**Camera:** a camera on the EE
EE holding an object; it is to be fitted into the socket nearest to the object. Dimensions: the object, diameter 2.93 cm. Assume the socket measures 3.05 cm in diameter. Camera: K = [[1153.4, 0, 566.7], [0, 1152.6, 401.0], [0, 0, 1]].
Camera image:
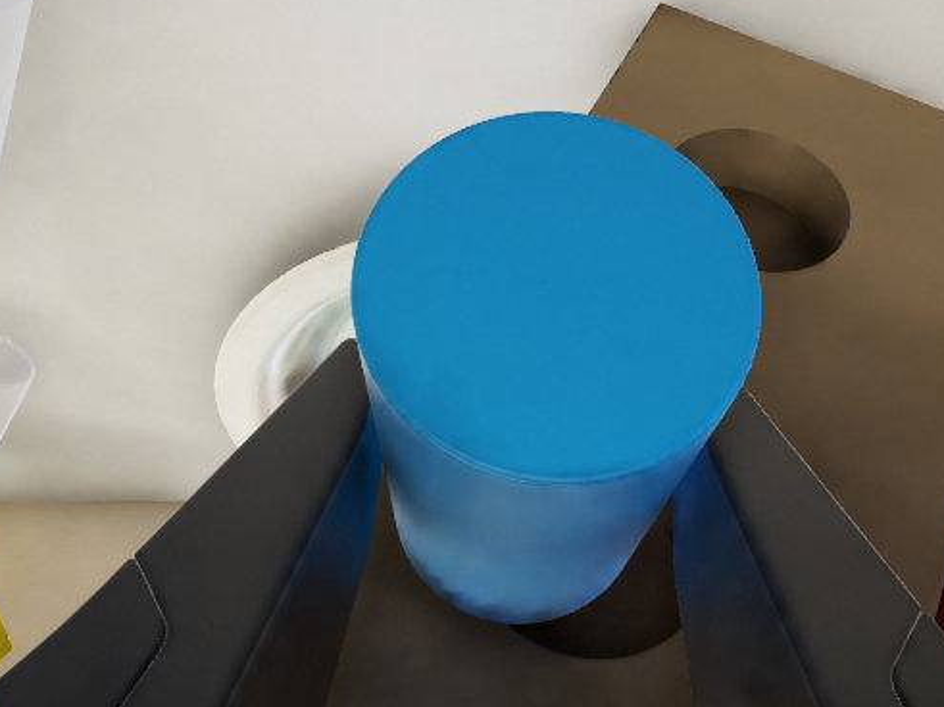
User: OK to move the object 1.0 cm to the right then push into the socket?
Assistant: Not yet. Swing the object's rear end 14.5° further from the camera, pivoting on its leading end. Then make that move, and guide it straight in.
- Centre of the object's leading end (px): (518,501)
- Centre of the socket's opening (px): (591,541)
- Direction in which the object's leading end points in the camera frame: [-0.09, 0.34, 0.94]
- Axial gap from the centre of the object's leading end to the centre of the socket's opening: 0.6 cm
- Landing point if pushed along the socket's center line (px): (514,522)
